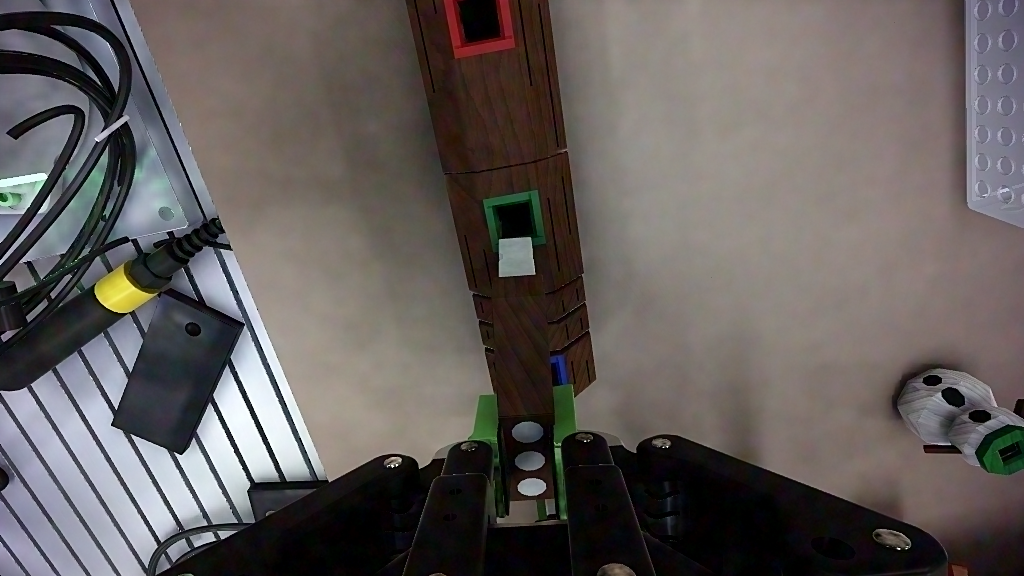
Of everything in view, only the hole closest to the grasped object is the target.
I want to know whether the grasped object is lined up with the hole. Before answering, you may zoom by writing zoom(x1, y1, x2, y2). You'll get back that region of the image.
zoom(430, 130, 610, 310)
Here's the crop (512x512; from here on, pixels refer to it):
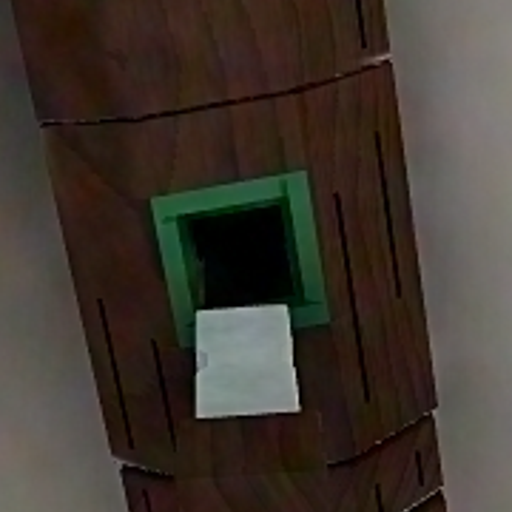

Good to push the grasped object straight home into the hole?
Not yet. Swing the grasped object's back end 12.9 degrees up in the image, pivoting on its leading end. Turn it 5.8 degrees counterclockwise, as seen from its back end. Move the grasped object 9.2 mm up in the image. Then slide it straight in.
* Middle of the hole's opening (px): [241, 261]
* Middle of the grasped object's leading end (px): [243, 335]
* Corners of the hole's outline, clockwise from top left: [179, 219], [284, 200], [301, 302], [199, 320]
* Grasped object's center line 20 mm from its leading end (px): [248, 414]
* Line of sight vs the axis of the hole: 13.1 degrees
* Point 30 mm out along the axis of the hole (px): [246, 321]
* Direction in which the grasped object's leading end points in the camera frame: [-0.02, -0.55, 0.83]
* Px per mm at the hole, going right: 7.4

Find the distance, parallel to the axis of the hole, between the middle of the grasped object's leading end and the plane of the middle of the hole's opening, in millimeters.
Can't tell exactly from nearly end-on: about 0 to 8 mm. A look from the side would help.
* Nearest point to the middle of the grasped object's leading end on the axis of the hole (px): [242, 268]
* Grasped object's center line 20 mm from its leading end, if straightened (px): [247, 381]
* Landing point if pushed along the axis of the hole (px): [243, 327]
